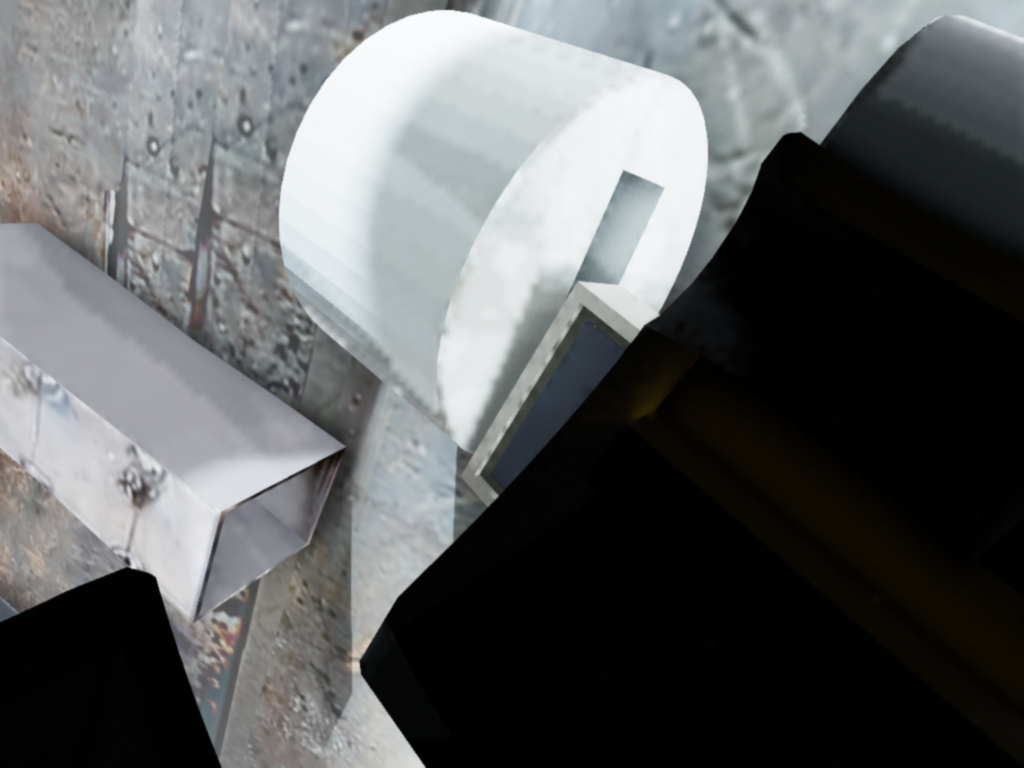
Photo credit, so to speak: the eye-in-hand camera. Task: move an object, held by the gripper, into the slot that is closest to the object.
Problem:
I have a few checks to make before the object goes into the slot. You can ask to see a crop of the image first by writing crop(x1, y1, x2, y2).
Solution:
crop(240, 100, 840, 700)
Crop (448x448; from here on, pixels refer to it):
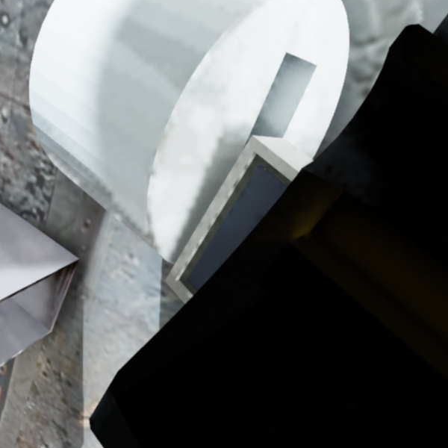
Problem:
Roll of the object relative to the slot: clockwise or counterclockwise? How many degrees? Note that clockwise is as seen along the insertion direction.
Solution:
0 degrees
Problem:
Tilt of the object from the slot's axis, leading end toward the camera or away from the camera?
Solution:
toward
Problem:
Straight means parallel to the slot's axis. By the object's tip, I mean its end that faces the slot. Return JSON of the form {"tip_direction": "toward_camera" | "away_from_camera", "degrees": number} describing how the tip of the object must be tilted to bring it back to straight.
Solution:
{"tip_direction": "away_from_camera", "degrees": 2}
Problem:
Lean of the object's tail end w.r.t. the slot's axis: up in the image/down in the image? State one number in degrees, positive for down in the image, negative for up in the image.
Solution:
+7
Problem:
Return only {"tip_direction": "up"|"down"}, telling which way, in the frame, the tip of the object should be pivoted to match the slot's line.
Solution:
{"tip_direction": "down"}
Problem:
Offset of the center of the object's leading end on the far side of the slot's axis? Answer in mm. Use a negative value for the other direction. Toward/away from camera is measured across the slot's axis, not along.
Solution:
-8.5
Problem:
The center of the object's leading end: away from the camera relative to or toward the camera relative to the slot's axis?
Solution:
toward
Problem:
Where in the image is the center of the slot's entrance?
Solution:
[262, 145]
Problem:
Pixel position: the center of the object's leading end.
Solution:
[222, 212]
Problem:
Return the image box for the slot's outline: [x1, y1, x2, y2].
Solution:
[210, 51, 317, 223]
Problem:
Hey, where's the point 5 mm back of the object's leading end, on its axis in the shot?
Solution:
[237, 226]
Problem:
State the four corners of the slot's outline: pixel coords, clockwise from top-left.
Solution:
[286, 51], [317, 65], [245, 216], [210, 223]
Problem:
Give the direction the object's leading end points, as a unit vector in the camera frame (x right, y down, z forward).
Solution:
[-0.65, -0.63, 0.42]
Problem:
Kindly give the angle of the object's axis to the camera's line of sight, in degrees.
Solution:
67
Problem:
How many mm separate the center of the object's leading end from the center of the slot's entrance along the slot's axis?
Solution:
4.6 mm
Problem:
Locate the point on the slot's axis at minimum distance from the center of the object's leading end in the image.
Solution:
[277, 154]
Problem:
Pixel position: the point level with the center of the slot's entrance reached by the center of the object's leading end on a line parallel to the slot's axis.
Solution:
[207, 201]
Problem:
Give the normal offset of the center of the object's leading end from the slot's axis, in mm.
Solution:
20.0
